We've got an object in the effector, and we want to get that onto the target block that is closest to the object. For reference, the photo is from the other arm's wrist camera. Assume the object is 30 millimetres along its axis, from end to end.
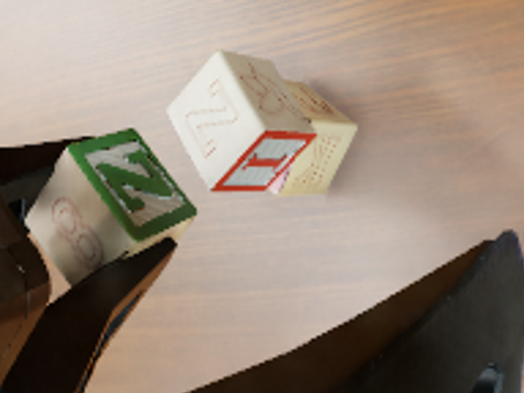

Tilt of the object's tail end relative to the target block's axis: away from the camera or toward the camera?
Toward

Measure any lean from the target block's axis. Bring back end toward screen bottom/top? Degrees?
Toward screen top, 12.3°

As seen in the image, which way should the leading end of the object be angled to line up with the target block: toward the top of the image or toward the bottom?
bottom

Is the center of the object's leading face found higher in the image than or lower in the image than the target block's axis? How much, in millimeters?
24.0 mm lower

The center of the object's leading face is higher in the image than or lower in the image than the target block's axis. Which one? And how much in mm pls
24.0 mm lower

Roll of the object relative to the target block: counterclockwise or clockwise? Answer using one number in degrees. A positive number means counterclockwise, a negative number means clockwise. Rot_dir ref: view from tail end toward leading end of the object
+1.7

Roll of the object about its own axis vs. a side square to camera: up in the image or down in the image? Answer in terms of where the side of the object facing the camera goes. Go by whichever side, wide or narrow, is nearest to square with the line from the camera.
Up

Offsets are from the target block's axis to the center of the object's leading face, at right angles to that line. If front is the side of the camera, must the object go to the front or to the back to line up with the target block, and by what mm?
To the front, 8.4 mm.

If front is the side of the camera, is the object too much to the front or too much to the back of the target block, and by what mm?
Too much to the back, 8.4 mm.

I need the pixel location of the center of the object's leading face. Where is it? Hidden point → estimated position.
(142, 202)

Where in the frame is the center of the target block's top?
(211, 120)

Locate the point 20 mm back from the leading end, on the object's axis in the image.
(99, 220)

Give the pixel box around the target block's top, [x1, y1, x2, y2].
[163, 47, 265, 193]

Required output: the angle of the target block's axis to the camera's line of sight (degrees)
40.9

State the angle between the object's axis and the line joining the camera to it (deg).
41.5

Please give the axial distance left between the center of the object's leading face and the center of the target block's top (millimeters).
23.4

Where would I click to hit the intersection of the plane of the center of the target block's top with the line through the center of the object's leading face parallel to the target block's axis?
(194, 201)

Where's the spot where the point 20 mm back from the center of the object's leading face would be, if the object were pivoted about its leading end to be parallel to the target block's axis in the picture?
(91, 203)
